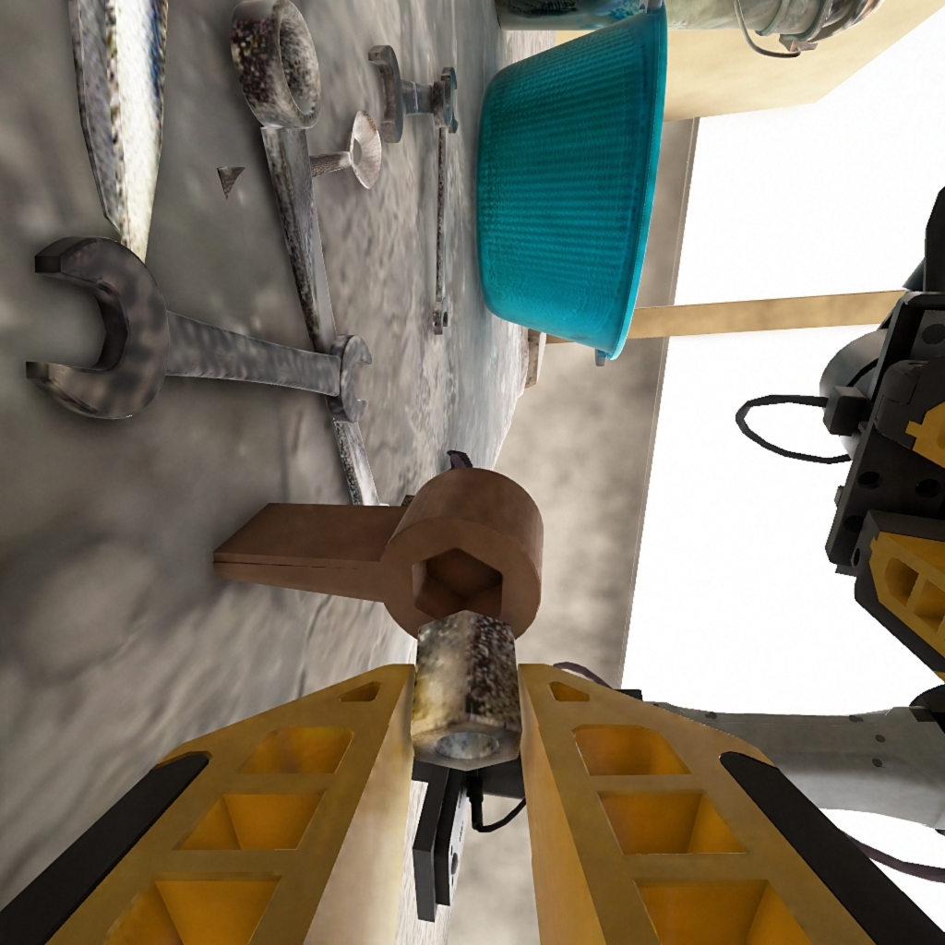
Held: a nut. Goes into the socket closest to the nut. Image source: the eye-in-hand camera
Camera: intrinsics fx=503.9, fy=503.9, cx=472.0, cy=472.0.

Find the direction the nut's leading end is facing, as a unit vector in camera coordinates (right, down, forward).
[-0.01, -0.63, 0.77]

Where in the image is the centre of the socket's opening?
(456, 590)

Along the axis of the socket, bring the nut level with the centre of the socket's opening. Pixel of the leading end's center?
(473, 609)

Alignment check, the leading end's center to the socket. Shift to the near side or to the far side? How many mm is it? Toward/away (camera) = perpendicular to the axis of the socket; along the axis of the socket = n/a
3.4 mm to the near side

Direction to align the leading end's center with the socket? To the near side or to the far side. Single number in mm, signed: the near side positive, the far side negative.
3.4

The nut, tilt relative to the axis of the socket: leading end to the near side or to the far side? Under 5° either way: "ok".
Near side

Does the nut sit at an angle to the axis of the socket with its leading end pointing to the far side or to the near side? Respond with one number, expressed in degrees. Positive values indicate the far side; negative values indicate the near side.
-13

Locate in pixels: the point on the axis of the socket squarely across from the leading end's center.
(447, 621)
